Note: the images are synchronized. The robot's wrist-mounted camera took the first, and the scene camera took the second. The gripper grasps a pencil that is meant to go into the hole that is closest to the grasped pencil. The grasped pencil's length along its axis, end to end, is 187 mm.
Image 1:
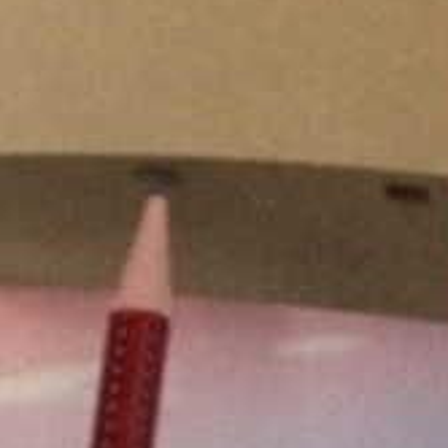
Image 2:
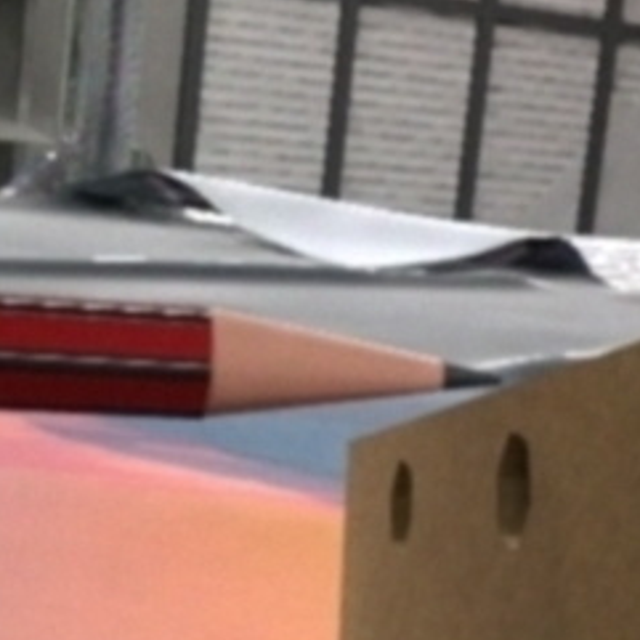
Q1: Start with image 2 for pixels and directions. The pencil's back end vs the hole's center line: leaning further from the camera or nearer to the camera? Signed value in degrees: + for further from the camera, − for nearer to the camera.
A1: 0
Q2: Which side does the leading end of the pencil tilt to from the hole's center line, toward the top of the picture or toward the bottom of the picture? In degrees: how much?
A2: up, 1°
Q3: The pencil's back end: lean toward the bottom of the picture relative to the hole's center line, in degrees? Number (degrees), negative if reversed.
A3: 1
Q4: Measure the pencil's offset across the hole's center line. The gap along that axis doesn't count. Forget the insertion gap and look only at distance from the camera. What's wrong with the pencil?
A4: Too close to the camera.
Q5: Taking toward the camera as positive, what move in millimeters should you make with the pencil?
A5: -2 mm
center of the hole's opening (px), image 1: [159, 176]
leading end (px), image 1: [161, 168]
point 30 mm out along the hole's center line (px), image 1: [125, 400]
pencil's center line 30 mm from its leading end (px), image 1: [127, 407]
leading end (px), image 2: [501, 379]
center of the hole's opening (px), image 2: [512, 489]
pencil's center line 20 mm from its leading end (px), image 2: [187, 362]
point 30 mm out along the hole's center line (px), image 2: [37, 466]
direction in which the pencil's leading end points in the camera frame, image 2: [0.95, 0.06, 0.31]
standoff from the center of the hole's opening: 2 mm
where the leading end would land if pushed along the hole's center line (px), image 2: [527, 381]
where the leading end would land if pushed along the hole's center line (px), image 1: [163, 155]
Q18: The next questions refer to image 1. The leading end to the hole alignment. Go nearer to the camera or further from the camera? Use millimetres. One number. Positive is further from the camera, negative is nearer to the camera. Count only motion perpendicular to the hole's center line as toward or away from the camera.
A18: 7
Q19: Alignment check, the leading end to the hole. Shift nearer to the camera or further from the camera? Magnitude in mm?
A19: further, 7 mm
